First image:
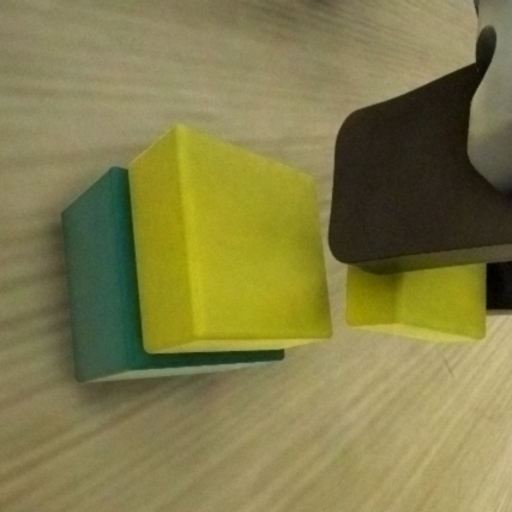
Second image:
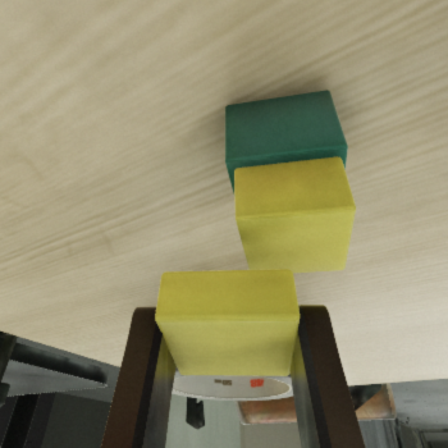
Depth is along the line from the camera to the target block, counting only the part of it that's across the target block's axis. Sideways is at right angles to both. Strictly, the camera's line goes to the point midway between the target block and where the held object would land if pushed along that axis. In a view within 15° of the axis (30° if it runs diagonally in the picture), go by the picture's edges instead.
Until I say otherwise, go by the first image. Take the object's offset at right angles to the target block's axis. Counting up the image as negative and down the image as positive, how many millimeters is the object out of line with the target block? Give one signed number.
+8 mm
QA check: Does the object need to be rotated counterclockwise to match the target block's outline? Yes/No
Yes
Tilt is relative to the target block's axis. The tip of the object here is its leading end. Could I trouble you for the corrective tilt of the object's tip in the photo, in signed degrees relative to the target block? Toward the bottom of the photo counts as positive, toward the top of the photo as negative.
+5°
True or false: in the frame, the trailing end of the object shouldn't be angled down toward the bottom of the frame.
True
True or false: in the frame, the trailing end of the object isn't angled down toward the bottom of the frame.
False
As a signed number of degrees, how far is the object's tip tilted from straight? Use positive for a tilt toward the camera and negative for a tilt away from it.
-3°
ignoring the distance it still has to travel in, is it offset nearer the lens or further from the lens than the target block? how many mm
further from the lens, 15 mm
